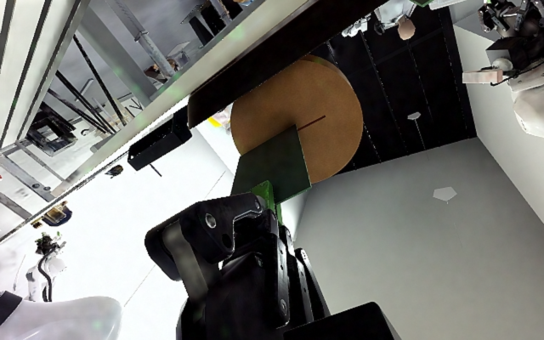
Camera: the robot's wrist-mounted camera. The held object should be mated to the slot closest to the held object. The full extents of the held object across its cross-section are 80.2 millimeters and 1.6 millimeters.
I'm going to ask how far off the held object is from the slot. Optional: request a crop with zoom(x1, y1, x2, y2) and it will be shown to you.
zoom(190, 30, 390, 230)
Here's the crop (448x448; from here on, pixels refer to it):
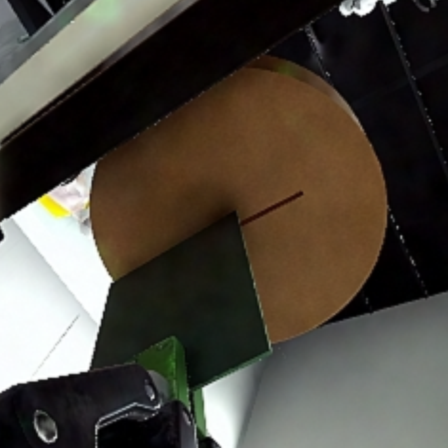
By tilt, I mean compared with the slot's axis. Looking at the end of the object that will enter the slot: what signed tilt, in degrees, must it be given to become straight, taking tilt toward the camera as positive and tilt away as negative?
3°
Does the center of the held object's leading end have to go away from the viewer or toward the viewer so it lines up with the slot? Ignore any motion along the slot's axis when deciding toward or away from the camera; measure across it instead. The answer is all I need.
toward
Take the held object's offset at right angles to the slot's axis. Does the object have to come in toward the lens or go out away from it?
in
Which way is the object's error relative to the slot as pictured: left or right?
Left
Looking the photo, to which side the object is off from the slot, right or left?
Left
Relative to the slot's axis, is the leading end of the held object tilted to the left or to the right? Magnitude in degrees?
left, 9°
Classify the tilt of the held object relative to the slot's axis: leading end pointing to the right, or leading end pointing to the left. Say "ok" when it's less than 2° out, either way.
left
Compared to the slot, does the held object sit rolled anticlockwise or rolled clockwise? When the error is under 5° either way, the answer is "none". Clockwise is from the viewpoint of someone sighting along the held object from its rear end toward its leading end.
none
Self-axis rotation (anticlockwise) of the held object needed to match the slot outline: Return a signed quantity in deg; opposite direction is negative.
0
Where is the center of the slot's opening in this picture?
(230, 229)
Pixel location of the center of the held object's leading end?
(171, 249)
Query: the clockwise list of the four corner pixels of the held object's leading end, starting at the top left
(110, 283), (235, 209), (237, 212), (111, 285)
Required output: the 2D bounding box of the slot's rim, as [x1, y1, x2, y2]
[166, 190, 304, 263]
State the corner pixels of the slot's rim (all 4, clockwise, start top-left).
(166, 259), (301, 190), (304, 194), (168, 263)
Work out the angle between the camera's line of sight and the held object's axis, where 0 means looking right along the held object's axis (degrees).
25°
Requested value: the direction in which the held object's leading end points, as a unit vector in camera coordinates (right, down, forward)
[0.00, -0.54, 0.84]
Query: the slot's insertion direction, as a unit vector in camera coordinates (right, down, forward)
[0.17, -0.54, 0.83]
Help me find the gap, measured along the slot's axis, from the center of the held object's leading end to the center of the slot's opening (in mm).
5.9 mm
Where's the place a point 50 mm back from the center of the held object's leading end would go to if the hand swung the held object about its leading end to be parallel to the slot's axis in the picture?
(150, 297)
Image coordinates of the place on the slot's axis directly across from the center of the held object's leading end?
(229, 233)
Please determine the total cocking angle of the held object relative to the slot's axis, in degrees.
10°
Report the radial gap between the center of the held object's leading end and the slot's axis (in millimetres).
32.8 mm
